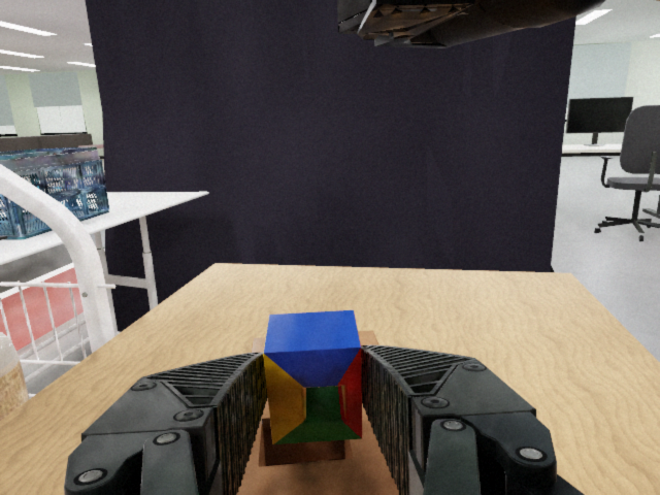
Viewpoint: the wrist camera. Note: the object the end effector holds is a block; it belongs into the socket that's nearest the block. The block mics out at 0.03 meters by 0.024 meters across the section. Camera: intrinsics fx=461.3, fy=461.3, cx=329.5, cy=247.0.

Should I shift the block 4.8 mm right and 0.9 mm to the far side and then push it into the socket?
No. That move goes the wrong way. Tilt the block's tail end 5° to the far side, pivoting on its leading end. Twist it 3° counterclockwise, as seen from its tail end. Shift the block 4.8 mm left and 0.9 mm to the far side. Then guide it straight in.

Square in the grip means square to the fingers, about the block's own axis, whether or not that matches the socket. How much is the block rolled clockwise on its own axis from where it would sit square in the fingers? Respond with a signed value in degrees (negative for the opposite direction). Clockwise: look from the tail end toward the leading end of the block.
0
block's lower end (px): [317, 417]
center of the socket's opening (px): [304, 437]
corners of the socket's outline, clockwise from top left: [262, 418], [344, 411], [353, 458], [258, 466]
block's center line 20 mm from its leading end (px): [314, 370]
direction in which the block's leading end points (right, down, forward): [0.04, 0.93, 0.36]
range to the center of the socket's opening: 18.2 cm
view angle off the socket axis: 52°
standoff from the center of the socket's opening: 8.7 mm
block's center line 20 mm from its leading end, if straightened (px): [314, 367]
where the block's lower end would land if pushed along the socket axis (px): [317, 437]
